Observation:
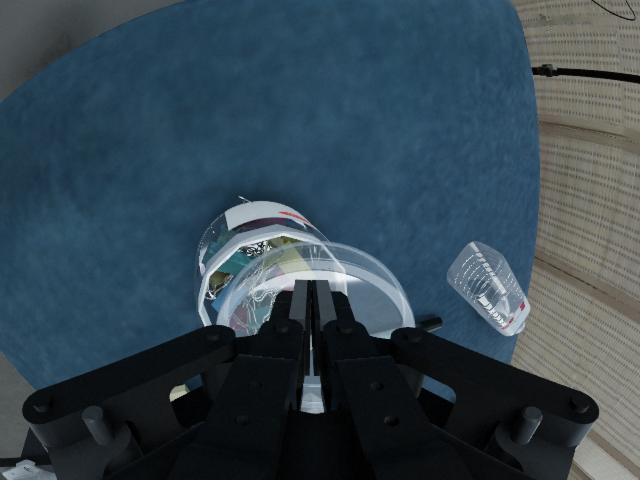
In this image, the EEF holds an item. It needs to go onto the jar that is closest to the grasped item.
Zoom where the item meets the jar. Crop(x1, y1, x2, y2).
crop(100, 100, 410, 410)
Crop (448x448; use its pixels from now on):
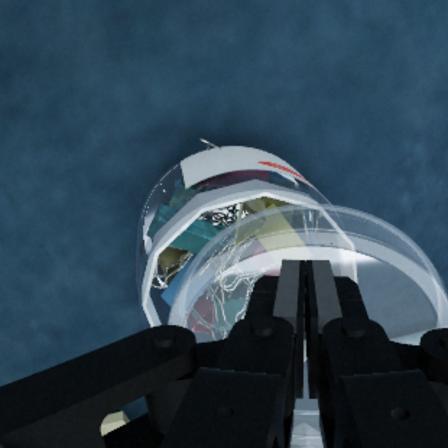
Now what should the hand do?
Swing the item's tail end 19° to the right and 7° away from the viewer, pivoting on its leading end. Move the item 1.43 cm to the left and 0.61 cm toward the viewer. Then guide it straight on.
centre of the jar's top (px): (256, 299)
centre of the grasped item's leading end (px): (311, 327)
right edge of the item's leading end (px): (441, 286)
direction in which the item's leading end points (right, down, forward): [-0.01, -0.36, 0.93]
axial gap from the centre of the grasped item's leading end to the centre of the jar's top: 2.36 cm
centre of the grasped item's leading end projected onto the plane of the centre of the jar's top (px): (292, 295)
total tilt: 20°
